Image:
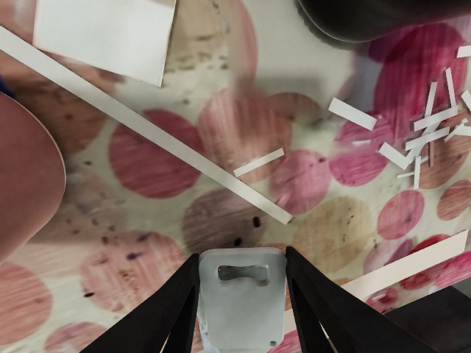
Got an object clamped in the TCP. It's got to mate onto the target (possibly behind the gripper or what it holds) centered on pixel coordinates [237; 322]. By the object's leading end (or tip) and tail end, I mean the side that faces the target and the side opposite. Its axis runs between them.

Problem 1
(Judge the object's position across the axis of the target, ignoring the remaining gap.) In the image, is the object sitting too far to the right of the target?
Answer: Yes

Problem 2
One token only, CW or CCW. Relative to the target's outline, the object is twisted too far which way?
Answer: CW

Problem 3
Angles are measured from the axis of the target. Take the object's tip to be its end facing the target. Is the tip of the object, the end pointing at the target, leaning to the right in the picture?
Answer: Yes

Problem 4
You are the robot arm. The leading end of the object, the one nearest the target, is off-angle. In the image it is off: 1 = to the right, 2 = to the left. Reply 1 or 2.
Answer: 1

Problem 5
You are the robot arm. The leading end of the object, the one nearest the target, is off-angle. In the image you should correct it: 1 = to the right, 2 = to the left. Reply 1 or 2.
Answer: 2

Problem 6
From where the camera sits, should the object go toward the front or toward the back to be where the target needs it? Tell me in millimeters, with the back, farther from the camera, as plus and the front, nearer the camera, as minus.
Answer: +29.1 mm

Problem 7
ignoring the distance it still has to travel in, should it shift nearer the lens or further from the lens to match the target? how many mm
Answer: further from the lens, 29.1 mm
